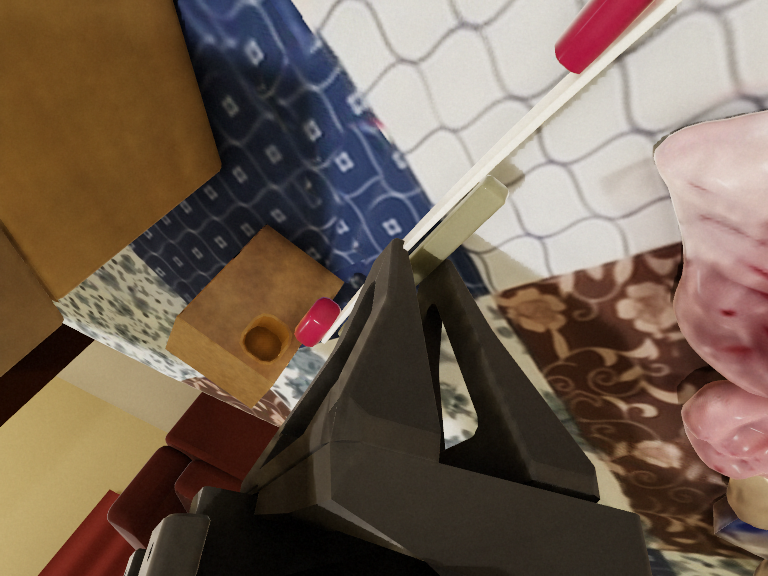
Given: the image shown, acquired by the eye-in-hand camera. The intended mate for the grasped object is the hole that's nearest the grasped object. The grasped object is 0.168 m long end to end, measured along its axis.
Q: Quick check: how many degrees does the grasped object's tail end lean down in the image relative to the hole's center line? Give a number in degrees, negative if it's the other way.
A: -0.3
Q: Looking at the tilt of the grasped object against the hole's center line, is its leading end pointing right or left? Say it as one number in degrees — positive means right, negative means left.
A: -0.6
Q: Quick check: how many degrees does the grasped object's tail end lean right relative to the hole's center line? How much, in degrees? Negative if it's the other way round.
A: 0.6
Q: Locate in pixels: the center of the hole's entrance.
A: (266,338)
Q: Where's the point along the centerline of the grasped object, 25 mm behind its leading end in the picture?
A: (332,306)
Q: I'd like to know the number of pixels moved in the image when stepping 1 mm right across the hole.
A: 2.4
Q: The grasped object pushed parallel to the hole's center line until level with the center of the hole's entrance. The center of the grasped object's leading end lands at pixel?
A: (302,339)
